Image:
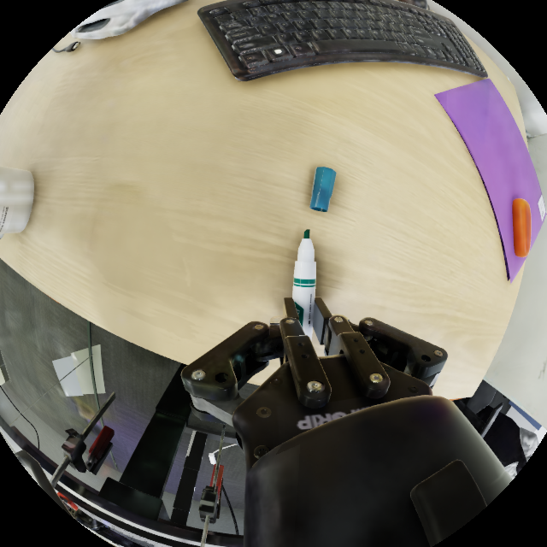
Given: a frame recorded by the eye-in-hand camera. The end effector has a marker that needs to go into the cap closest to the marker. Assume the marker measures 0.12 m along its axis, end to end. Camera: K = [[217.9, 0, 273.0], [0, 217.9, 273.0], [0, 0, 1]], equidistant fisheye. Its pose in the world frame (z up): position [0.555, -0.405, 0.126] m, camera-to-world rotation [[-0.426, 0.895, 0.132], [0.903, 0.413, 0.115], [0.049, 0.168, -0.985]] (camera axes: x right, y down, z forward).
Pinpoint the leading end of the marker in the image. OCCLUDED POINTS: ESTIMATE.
(307, 229)
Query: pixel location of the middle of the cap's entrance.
(318, 209)
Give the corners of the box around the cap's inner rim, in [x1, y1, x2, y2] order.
[310, 207, 326, 211]
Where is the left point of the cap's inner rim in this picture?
(310, 207)
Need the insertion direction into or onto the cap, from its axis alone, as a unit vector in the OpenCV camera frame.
[0.20, -0.97, -0.14]
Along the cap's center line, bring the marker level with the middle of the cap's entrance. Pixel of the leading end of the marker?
(311, 207)
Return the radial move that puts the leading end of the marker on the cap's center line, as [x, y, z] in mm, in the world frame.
[-1.3, 5.6, -1.4]
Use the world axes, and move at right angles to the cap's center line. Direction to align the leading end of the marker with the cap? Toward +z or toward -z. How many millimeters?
Hard to tell from this view: probably between 7.0 mm -z and 4.0 mm +z. I'd look again from closer, or from another side.
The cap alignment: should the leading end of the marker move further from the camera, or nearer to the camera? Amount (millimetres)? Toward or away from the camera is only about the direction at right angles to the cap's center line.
Can't tell exactly from this view: probably between 5.0 mm nearer and 13.0 mm further. I'd look again from closer, or from another side.
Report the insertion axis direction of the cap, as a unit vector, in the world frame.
[-0.97, -0.23, -0.01]
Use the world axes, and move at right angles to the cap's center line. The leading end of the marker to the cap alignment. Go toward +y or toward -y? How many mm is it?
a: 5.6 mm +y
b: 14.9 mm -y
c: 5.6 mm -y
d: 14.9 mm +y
a
